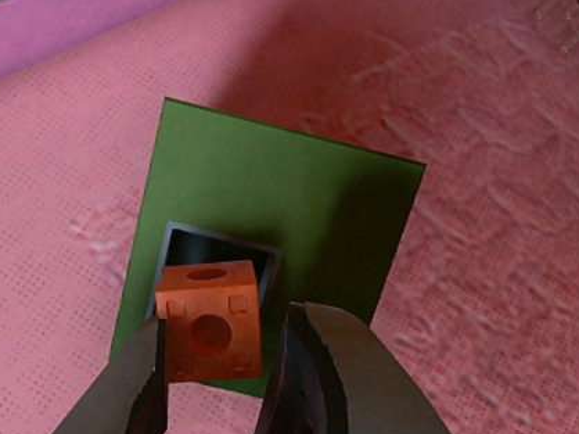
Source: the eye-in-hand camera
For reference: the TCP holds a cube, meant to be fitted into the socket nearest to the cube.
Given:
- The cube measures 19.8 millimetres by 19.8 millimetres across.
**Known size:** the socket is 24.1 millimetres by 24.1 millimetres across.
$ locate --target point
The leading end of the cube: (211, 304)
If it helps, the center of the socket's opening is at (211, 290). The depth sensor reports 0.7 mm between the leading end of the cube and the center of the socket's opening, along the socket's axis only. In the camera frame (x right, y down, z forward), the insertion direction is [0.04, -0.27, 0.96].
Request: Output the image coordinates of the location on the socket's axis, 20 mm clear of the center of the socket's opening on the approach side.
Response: (209, 318)
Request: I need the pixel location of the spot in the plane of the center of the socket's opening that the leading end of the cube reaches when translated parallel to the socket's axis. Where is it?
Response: (211, 303)
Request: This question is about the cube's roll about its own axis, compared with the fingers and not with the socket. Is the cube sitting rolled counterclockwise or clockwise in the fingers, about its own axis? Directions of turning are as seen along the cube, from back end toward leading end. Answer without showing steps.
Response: counterclockwise
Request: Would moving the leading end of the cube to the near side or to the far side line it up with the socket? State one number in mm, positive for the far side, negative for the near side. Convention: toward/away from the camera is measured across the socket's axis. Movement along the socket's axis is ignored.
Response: -3.1
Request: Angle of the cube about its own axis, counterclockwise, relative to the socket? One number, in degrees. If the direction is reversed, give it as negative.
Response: 19
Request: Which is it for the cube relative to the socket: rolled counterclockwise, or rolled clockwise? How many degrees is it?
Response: 19° counterclockwise
